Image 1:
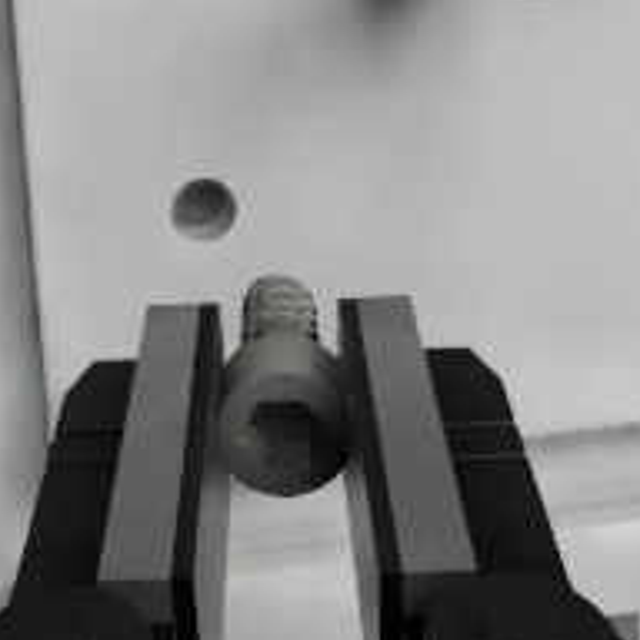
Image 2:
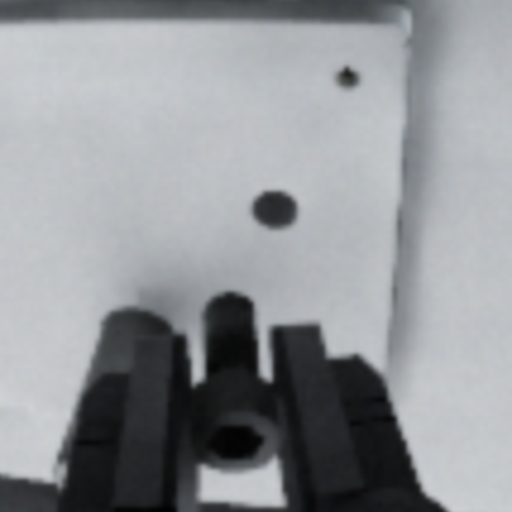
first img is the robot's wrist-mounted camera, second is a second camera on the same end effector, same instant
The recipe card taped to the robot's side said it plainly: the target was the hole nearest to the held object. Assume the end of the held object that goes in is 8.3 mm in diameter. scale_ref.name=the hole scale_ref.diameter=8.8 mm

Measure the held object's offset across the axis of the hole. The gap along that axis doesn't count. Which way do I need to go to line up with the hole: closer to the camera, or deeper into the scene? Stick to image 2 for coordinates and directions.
Deeper into the scene.
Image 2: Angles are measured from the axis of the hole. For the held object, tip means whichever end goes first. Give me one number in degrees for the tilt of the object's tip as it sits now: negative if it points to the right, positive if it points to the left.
+10°
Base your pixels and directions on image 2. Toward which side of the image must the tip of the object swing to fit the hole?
Right
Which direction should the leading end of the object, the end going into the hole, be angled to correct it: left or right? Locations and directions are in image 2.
right
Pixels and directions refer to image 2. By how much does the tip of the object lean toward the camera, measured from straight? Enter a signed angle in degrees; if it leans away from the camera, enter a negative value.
-8°
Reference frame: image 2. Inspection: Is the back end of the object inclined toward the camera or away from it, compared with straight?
The back end is inclined 8° toward the camera.
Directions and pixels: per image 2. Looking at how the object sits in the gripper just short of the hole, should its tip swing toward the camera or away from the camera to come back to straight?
Its tip should swing 8° toward the camera.
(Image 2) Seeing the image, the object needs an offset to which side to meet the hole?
The right
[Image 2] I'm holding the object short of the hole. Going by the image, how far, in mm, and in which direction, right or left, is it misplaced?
4.5 mm, left
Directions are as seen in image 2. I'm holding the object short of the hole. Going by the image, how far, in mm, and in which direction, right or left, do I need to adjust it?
4.5 mm, right
